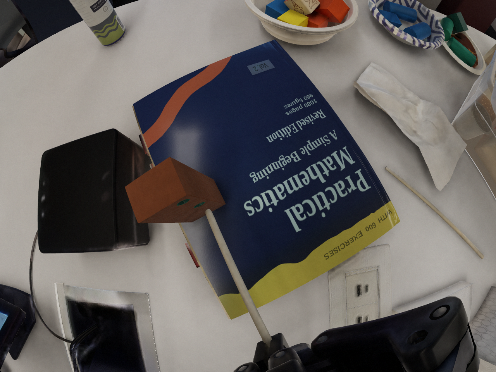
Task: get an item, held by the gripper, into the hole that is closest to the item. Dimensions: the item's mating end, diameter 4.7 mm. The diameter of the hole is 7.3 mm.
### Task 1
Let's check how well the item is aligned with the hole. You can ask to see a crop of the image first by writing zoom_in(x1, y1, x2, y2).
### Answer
zoom_in(160, 190, 260, 290)
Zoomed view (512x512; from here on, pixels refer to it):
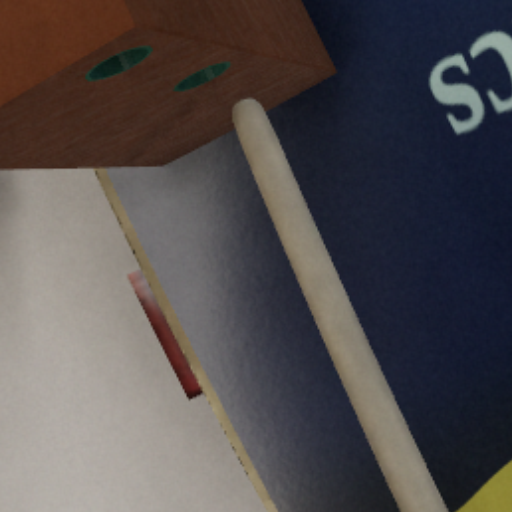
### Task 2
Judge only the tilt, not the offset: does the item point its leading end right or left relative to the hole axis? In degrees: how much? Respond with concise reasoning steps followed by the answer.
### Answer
Leading end at (244, 105)
50 mm back along its center line: (398, 456)
If it were straight, that would be at (419, 449)
The difference has a component of 22.2 px left
At about 8.21 px/mm, that's 22.2 / 8.21 = 2.7 mm
Its tail end leans asin(2.7 / 50) = 3° that way, so its leading end points right
Answer: 3 degrees right
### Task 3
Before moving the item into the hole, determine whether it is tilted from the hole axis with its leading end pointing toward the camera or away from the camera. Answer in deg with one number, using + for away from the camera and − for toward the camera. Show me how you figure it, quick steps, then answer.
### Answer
If it were straight, the item would be seen about 80° from end-on
It's seen about 62° from end-on
Its tail end leans 80 - 62 = 18° toward the camera, so its leading end points away from the camera
Answer: 18
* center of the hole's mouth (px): (202, 77)
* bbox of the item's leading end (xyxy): [228, 95, 259, 115]
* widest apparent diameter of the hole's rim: 56 px
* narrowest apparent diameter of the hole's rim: 12 px
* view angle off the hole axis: 78 degrees
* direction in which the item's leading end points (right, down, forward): [-0.42, -0.76, 0.49]
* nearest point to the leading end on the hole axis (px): (221, 116)
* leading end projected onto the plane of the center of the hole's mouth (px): (225, 65)
